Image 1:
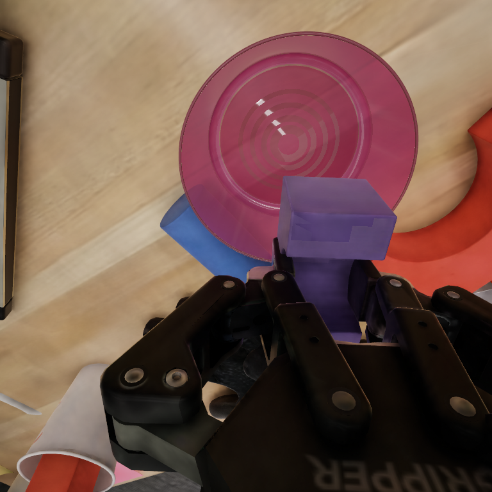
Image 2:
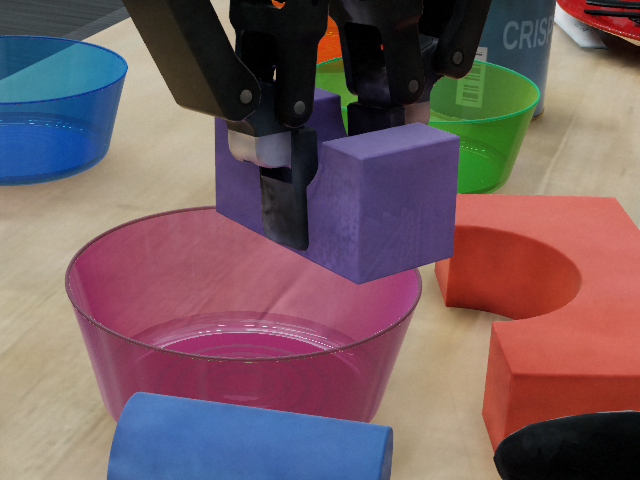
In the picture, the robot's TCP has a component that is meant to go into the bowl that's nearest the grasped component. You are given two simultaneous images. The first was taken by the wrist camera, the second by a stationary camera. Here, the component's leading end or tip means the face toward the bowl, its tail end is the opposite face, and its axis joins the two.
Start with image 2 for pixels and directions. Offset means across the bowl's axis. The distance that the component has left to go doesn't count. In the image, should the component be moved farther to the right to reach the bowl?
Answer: No
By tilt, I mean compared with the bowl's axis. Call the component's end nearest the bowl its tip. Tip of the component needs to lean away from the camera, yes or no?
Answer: Yes
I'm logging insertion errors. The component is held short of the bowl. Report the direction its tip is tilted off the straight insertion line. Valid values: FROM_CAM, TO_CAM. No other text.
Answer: TO_CAM
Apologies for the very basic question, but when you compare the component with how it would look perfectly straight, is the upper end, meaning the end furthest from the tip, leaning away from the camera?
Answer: Yes
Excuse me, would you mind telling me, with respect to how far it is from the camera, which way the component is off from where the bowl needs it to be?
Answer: Too near the camera
